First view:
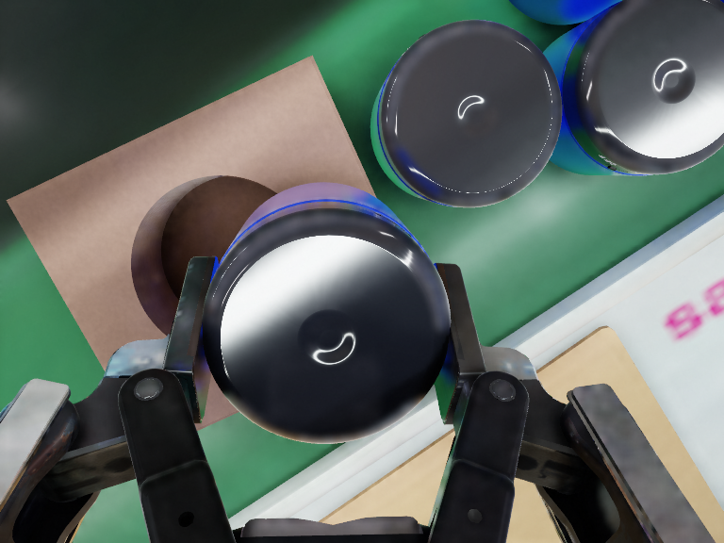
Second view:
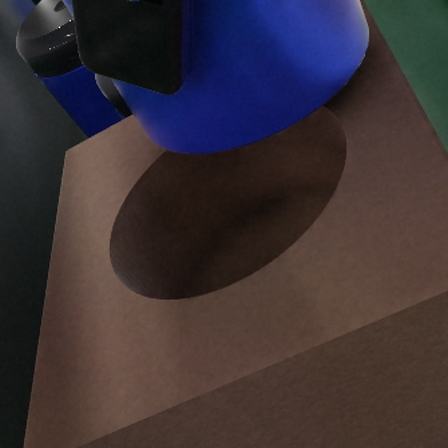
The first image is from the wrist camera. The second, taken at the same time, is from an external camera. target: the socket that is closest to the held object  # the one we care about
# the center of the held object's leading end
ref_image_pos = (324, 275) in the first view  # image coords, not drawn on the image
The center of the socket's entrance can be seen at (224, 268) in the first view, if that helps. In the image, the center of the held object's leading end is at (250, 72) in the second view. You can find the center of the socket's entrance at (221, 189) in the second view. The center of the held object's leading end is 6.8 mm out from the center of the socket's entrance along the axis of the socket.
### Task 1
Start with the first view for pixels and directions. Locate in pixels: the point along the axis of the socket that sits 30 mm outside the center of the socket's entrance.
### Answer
(203, 287)
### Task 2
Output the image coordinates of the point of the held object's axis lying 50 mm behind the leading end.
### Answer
(328, 333)
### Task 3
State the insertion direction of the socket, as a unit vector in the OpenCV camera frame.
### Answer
[-0.05, -0.17, 0.98]
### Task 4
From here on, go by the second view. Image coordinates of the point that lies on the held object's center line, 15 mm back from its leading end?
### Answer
(226, 19)
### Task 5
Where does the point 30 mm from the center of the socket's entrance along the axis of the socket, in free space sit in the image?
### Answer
(146, 87)
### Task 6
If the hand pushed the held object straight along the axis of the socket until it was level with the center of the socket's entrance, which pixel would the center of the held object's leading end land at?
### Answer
(263, 93)
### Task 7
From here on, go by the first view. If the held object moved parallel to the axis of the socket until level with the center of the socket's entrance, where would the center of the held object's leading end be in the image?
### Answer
(324, 272)
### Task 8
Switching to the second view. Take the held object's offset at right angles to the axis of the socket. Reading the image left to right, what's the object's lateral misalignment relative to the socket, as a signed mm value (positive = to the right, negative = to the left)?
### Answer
+21 mm
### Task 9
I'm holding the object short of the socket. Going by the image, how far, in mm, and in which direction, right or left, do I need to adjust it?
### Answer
21 mm, left
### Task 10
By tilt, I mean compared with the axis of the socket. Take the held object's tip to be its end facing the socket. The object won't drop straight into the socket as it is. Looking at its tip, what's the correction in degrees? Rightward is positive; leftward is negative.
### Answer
+5.5°
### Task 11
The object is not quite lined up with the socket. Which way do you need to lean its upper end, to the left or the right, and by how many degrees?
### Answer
To the left, 5.5°
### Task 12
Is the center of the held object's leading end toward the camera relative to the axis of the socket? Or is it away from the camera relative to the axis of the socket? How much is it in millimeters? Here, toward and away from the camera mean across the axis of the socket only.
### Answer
Away, 25 mm
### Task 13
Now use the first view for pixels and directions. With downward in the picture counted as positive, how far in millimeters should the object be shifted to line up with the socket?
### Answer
-1 mm
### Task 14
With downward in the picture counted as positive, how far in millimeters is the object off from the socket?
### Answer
+1 mm
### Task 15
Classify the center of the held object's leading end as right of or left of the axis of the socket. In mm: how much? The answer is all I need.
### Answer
Right, 32 mm
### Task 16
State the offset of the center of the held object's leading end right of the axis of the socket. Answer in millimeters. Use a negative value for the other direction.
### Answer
32
